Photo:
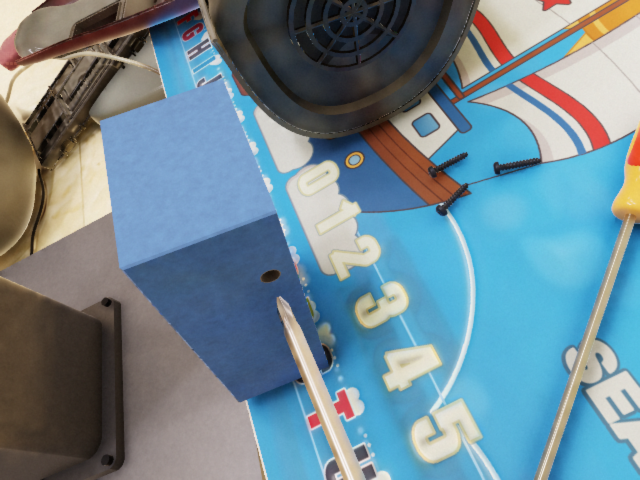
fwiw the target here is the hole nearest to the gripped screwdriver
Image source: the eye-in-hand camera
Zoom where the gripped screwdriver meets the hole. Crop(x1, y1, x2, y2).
crop(230, 240, 410, 420)
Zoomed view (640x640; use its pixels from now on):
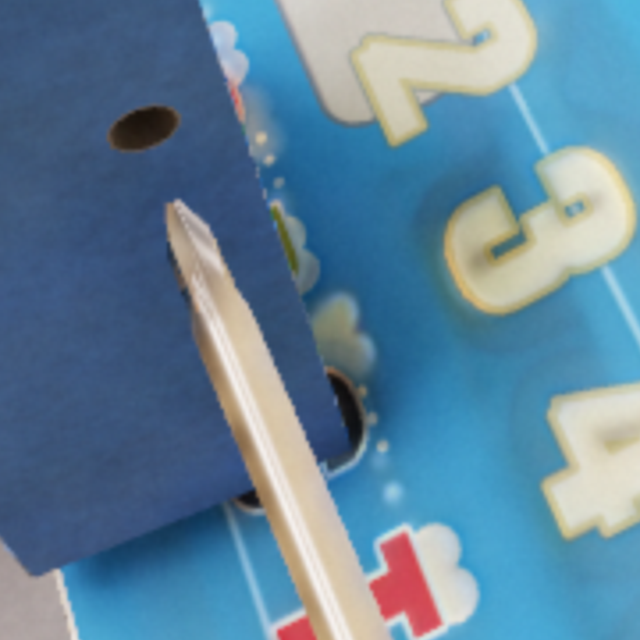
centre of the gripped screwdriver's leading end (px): [172, 204]
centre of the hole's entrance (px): [143, 128]
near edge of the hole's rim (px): [137, 110]
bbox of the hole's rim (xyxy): [110, 107, 177, 150]
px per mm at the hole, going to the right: 12.9
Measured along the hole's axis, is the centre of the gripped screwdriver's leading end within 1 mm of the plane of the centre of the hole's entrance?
no
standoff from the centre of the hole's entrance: 4.7 mm
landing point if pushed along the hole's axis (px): [155, 156]
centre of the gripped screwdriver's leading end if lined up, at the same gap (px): [161, 176]
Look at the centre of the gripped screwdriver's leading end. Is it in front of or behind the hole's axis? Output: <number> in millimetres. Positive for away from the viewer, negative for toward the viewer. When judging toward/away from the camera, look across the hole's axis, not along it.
4.4
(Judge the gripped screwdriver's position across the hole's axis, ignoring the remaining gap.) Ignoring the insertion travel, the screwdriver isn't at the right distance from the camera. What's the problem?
It's too far from the camera.
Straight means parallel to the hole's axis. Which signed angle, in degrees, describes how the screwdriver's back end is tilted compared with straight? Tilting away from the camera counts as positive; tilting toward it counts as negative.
+5°
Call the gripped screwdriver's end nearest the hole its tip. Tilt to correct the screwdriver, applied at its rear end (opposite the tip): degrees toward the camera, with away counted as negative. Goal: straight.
5°
